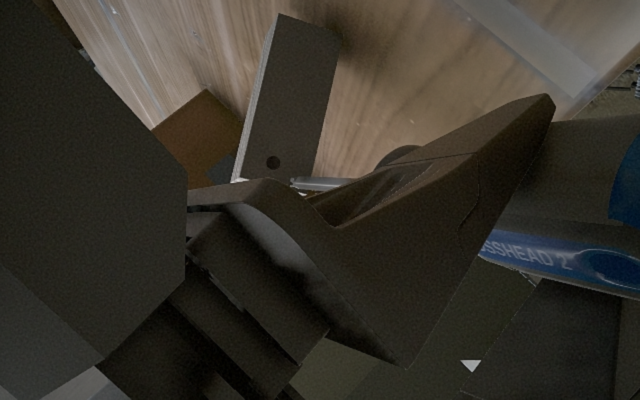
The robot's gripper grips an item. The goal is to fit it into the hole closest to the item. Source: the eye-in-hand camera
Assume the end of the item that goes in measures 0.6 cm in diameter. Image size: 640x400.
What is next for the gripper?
Swing the item's back end 7° to the left and 5° toward the top of the picture, pivoting on its leading end. Shift the item 8.0 mm to the left and 9.5 mm toward the top of the picture. Then guide it straight in.
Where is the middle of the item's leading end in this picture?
(291, 181)
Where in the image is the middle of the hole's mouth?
(273, 162)
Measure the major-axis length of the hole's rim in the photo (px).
14
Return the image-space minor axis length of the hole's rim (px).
14
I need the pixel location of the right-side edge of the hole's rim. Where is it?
(280, 163)
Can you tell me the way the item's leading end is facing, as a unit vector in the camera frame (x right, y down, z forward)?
[-0.38, -0.05, 0.92]
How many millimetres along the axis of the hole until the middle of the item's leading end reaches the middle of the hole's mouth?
Can't tell exactly when looking along the axis: roughly 0 to 11 mm. A look from the side would help.
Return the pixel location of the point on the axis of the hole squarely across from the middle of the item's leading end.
(275, 161)
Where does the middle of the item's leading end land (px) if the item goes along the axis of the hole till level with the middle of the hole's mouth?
(289, 182)
